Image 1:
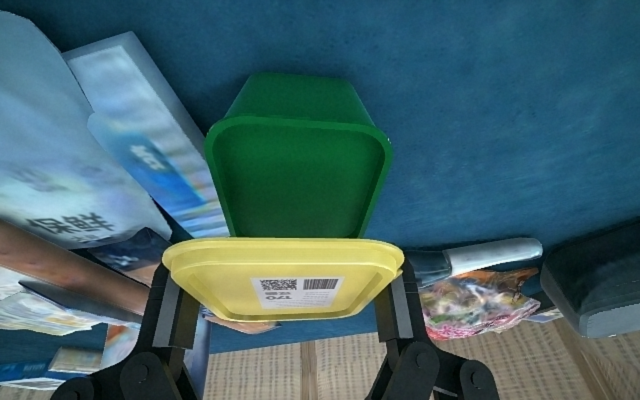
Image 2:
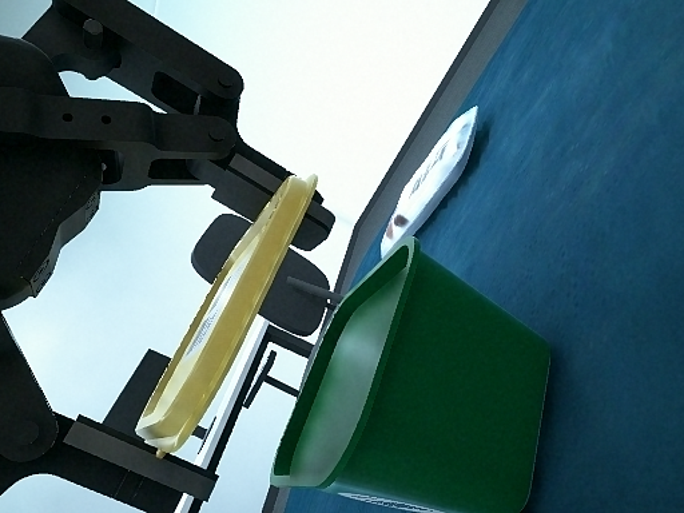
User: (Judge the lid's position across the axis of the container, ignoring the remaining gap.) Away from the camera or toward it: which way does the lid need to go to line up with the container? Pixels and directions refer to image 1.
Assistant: toward

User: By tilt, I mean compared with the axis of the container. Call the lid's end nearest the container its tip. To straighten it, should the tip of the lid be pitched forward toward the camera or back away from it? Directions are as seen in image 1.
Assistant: The tip should be pitched back away from the camera.

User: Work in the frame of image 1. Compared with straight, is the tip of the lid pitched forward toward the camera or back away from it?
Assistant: The tip is pitched forward toward the camera.

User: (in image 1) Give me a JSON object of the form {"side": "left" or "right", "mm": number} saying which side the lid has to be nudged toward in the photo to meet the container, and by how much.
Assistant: {"side": "right", "mm": 3.4}
